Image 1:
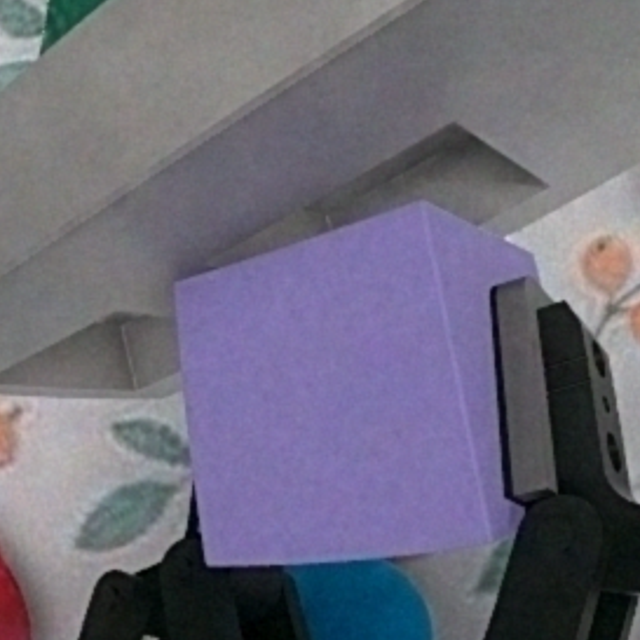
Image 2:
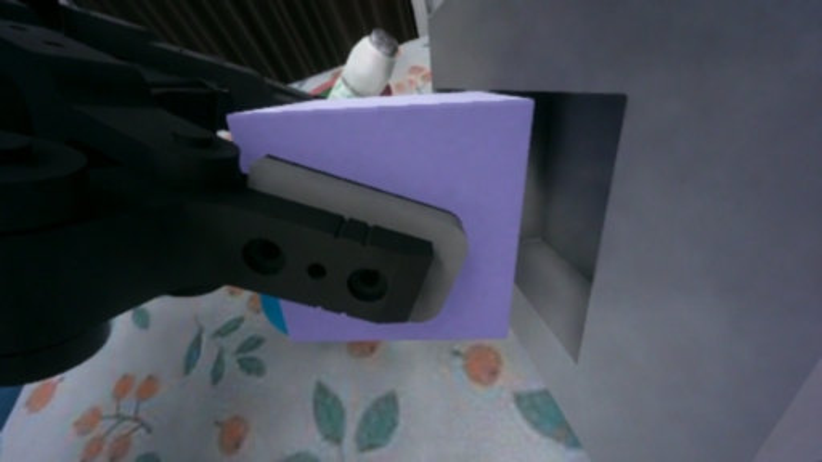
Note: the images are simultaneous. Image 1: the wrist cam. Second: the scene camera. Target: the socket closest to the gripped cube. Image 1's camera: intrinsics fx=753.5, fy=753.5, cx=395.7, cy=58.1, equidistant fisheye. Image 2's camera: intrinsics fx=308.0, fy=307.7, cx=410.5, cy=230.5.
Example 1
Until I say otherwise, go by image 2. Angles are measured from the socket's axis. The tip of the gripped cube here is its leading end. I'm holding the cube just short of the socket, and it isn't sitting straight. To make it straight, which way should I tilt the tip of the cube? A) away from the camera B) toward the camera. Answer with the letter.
A

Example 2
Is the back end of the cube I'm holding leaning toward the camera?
No.

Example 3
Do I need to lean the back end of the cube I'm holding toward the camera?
Yes.

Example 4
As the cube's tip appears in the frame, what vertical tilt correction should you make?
Tip tilted up

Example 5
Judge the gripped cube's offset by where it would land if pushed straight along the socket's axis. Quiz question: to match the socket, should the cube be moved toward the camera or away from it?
Toward it

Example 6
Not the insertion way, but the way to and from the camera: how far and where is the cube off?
7.5 mm too far from the camera

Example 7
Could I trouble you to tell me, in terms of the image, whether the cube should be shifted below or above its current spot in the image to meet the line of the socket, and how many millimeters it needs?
Below, 3.4 mm

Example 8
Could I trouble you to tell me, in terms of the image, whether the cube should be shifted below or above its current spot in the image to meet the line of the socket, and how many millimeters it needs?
Below, 3.4 mm

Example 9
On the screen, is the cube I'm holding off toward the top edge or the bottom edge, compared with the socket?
top
